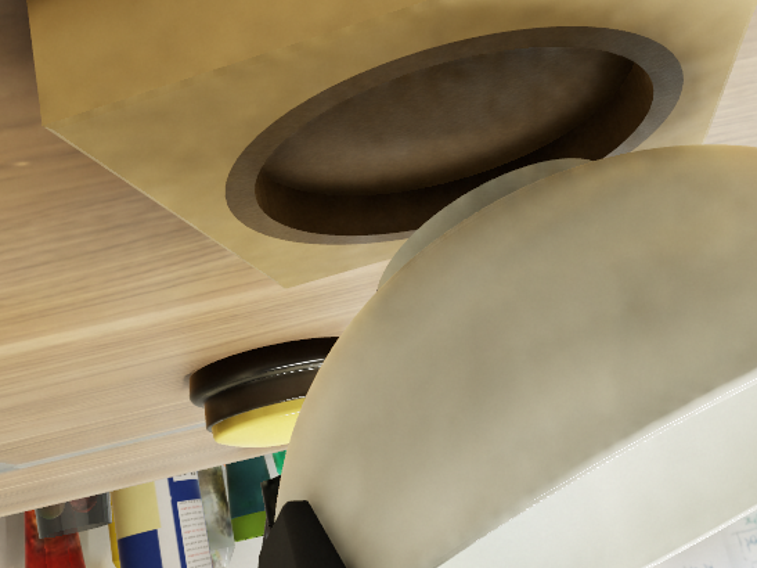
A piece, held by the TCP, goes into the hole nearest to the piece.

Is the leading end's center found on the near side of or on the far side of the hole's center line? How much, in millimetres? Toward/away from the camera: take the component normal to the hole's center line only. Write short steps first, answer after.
Leading end at [498, 252], hole at [454, 158]
Gap along the axis ≈ 14.9 mm
Pushed straight in, it lands at [480, 189]
Its miss has a component of 37.0 px to the far side
Scale that way ≈ 1.67 px/mm
Offset = 37.0 / 1.67 = 22.2 mm
Answer: Far side, 22.2 mm
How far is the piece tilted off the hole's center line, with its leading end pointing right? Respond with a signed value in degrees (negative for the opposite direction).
-14
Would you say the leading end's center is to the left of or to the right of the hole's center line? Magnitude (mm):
Right, 3.6 mm
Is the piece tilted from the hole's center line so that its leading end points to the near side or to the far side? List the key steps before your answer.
If it were straight, the piece would be seen about 75° from end-on
It's seen about 64° from end-on
Its tail end leans 75 - 64 = 11° to the near side, so its leading end points to the far side
Answer: Far side
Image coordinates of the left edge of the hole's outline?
[265, 213]
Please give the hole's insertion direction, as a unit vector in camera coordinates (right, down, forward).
[-0.23, -0.93, 0.30]
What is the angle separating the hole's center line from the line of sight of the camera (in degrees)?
68°
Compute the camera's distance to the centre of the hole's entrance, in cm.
17.6 cm
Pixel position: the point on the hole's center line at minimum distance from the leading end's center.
[473, 227]
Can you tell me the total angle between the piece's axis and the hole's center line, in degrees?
18°
